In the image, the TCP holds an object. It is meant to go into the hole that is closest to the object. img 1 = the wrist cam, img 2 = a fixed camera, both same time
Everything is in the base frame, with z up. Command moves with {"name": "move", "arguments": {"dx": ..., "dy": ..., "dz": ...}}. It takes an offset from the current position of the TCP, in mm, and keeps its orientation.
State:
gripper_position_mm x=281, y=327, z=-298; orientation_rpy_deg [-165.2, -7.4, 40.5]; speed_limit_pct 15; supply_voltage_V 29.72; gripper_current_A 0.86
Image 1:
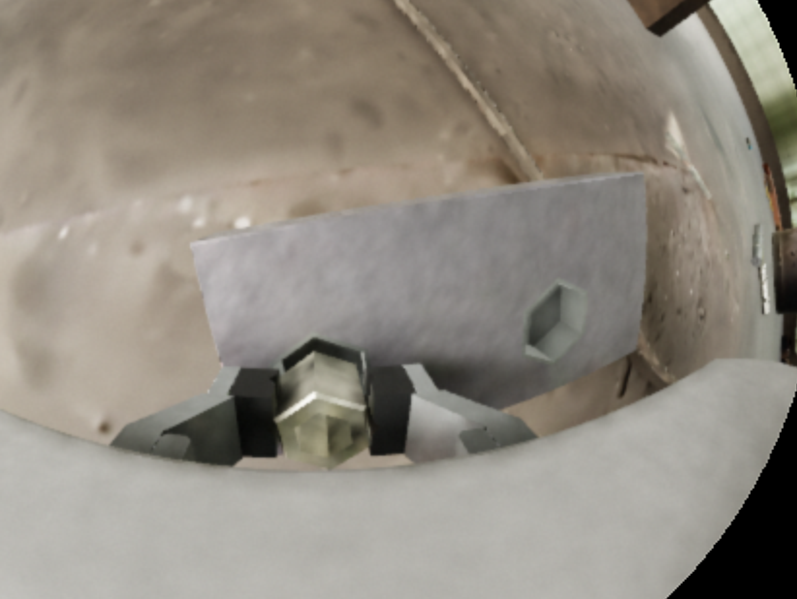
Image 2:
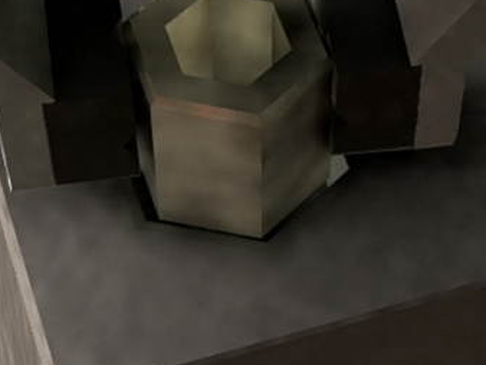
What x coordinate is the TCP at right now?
281 mm
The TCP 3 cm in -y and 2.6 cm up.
{"name": "move", "arguments": {"dx": 0, "dy": -30, "dz": 26}}
